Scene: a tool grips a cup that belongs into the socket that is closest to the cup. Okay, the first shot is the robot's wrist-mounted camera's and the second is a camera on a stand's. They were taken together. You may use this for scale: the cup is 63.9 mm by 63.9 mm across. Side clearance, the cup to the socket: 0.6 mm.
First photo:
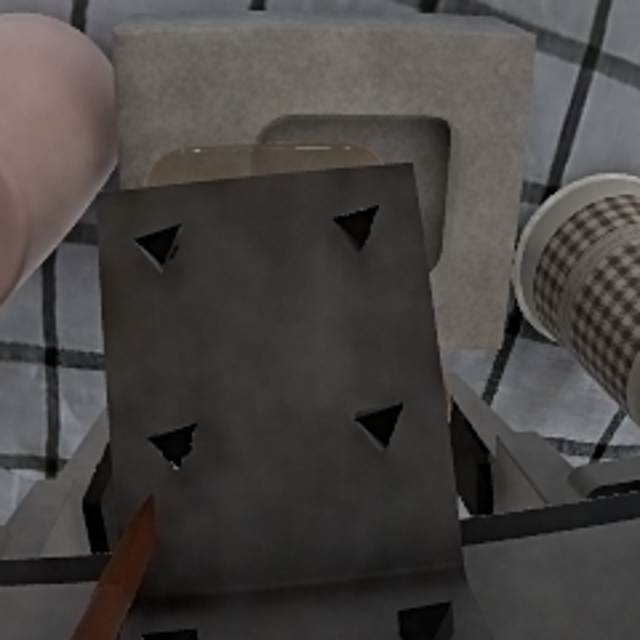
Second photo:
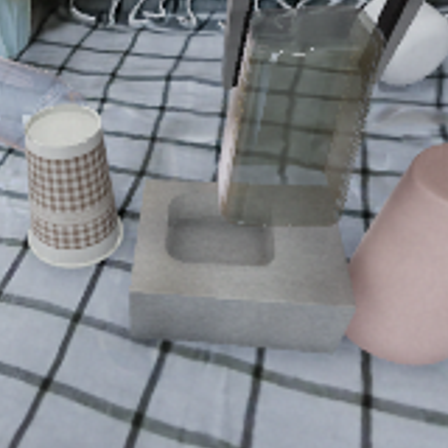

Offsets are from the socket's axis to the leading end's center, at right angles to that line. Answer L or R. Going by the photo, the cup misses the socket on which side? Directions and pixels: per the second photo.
R

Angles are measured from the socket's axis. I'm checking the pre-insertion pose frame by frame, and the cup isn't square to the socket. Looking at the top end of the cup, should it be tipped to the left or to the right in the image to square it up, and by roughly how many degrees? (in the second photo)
To the right, about 2°

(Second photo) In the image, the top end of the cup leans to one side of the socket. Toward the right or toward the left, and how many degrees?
Toward the left, 2°

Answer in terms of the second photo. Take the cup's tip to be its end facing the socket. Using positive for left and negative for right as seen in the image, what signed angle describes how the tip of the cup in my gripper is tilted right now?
-2°

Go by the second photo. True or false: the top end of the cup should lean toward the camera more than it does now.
True

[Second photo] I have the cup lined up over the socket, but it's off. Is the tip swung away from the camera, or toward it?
Toward the camera.

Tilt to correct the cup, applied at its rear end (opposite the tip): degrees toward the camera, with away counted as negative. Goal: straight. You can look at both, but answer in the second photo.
5°
